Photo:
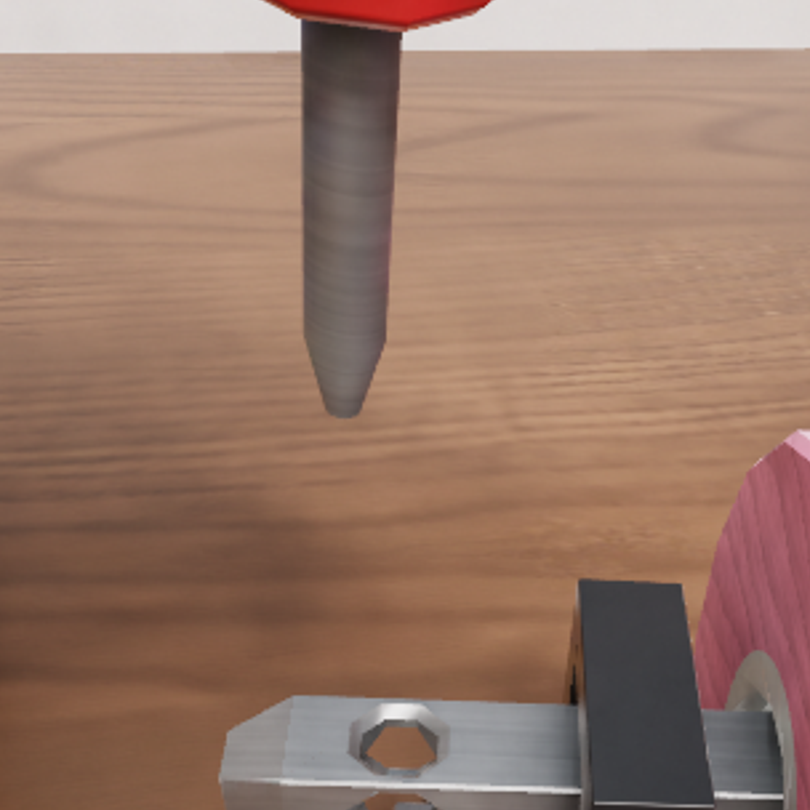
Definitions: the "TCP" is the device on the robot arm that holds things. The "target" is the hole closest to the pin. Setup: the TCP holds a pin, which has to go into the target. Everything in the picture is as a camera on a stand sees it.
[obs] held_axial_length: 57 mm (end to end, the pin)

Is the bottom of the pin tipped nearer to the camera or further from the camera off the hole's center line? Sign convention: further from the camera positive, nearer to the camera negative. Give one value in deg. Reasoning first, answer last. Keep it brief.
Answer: If it were straight, the pin would be seen about 58° from end-on
It's seen about 56° from end-on
Its top leans 58 - 56 = 2° nearer to the camera, so its bottom points further from the camera
So: +2
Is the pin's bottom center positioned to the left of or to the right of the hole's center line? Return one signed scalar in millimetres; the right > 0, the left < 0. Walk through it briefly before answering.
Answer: Bottom at (342, 411), hole at (399, 739)
Gap along the axis ≈ 31.6 mm
Pushed straight in, it lands at (359, 720)
Its miss has a component of 39.4 px to the left
Scale that way ≈ 11.1 px/mm
Offset = 39.4 / 11.1 = 3.5 mm
So: -3.5
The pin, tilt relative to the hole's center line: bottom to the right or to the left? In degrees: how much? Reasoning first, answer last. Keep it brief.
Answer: Bottom at (342, 411)
20 mm back along its center line: (349, 116)
If it were straight, that would be at (326, 110)
The difference has a component of 23.2 px to the right
At about 17.14 px/mm, that's 23.2 / 17.14 = 1.4 mm
Its top leans asin(1.4 / 20) = 4° that way, so its bottom points to the left
So: 4 degrees left
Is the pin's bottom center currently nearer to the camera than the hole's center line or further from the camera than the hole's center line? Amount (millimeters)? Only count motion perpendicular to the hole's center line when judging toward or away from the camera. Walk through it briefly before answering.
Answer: Bottom at (342, 411), hole at (399, 739)
Gap along the axis ≈ 31.6 mm
Pushed straight in, it lands at (359, 720)
Its miss has a component of 20.7 px further from the camera
Scale that way ≈ 7.95 px/mm
Offset = 20.7 / 7.95 = 2.6 mm
So: 2.6 mm further
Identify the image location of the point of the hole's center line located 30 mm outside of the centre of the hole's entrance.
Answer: (394, 451)
